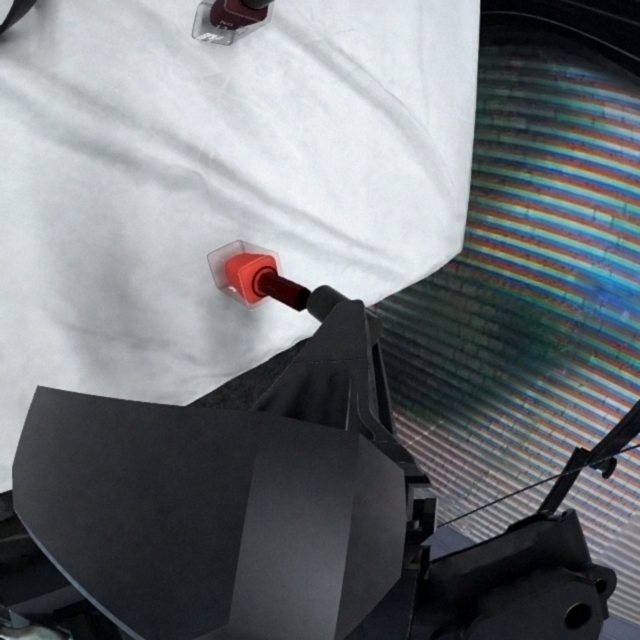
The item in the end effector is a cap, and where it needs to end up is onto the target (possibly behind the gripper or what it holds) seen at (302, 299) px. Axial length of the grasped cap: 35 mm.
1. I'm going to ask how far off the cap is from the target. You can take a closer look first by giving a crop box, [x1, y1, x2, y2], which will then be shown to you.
[270, 250, 370, 350]
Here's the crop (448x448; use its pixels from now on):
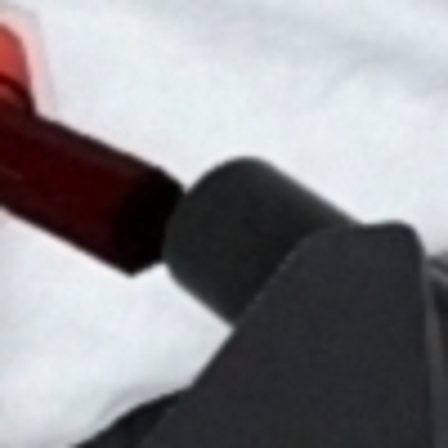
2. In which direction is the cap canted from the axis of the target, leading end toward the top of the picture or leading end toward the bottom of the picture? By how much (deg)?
8 deg up
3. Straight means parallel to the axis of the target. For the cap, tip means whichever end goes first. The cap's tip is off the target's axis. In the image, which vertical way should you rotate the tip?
Down
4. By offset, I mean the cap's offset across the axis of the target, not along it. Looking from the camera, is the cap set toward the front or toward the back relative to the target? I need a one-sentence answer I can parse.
It is set toward the back.
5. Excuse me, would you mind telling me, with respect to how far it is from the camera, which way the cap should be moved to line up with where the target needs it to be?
Nearer the camera
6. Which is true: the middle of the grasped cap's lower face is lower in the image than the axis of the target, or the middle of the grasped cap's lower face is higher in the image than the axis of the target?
Higher
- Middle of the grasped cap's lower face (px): (226, 226)
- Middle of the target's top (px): (145, 222)
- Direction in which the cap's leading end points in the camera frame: [-0.59, -0.47, 0.65]
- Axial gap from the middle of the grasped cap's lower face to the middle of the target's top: 6.3 mm
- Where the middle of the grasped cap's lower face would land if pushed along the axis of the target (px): (187, 208)
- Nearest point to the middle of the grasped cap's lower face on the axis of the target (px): (183, 241)
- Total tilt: 8 deg
